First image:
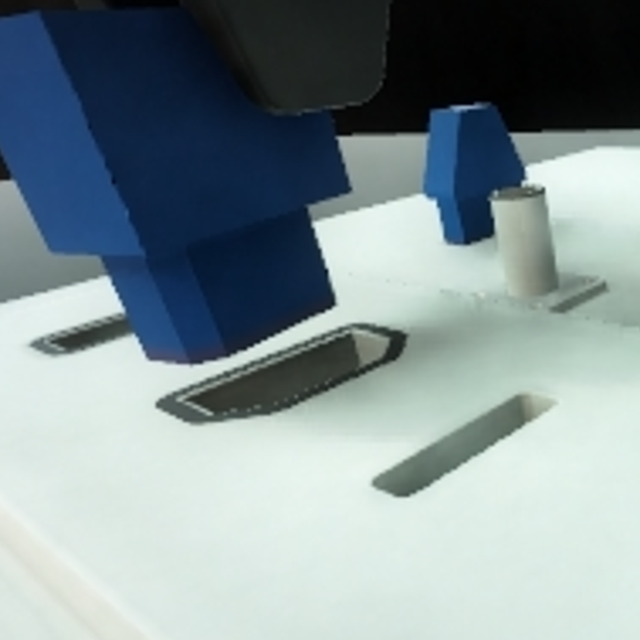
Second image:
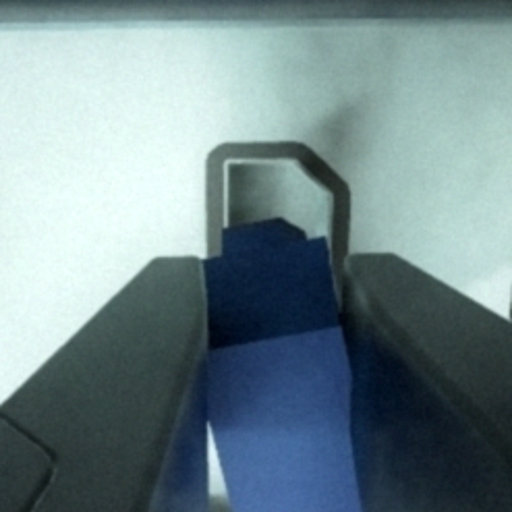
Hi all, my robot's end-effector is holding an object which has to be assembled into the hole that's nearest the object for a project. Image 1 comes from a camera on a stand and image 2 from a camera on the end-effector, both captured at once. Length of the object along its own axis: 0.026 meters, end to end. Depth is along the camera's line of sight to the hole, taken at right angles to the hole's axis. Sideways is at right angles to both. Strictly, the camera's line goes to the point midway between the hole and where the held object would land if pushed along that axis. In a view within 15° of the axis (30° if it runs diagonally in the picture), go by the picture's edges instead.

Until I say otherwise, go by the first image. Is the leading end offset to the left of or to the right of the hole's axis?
left
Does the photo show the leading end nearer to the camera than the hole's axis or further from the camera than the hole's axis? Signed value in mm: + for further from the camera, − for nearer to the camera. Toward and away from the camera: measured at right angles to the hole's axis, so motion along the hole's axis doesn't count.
-0.9
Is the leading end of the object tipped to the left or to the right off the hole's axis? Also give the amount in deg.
right, 1°
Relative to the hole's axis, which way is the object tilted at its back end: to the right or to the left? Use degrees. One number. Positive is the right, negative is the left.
-1
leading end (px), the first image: (257, 327)
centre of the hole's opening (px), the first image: (300, 369)
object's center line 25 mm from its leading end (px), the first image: (145, 33)
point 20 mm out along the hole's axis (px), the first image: (232, 163)
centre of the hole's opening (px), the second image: (277, 246)
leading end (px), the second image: (277, 293)
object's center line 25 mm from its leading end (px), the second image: (289, 439)
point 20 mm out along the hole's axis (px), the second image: (288, 343)
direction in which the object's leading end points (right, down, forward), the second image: [0.04, -0.42, 0.91]
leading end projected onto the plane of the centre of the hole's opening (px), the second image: (275, 268)
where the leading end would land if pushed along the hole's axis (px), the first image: (275, 379)
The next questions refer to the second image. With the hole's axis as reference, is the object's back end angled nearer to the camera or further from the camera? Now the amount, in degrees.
further, 1°
